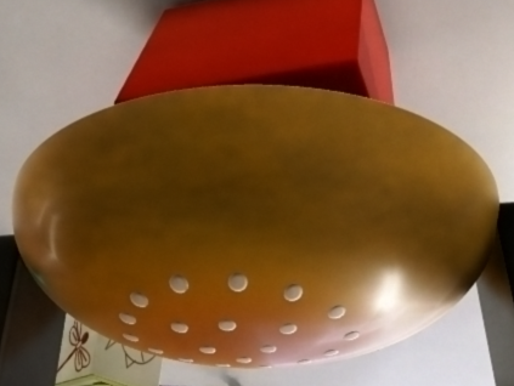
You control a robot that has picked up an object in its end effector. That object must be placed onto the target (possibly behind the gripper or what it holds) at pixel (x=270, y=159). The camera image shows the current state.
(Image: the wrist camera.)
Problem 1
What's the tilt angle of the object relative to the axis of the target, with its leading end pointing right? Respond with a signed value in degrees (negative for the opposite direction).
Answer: -3

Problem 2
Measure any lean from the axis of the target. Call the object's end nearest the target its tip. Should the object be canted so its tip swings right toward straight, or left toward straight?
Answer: Right

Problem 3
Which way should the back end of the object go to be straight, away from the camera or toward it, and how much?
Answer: Toward the camera, 3 degrees.

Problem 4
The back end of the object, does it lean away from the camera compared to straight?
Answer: Yes

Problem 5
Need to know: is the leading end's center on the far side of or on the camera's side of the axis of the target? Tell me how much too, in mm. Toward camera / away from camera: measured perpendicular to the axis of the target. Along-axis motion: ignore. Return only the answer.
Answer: 0 mm

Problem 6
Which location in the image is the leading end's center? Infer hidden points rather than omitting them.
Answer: [256, 224]

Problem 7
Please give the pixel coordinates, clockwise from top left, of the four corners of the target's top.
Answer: [108, 105], [359, 60], [407, 205], [209, 228]

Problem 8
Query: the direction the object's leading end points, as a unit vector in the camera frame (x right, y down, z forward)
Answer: [0.00, -0.84, 0.54]

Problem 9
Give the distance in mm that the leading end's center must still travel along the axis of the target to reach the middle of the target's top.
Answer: 13 mm

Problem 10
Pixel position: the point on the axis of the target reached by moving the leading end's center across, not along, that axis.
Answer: [266, 226]

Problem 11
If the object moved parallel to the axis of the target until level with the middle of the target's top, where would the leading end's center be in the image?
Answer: [261, 157]
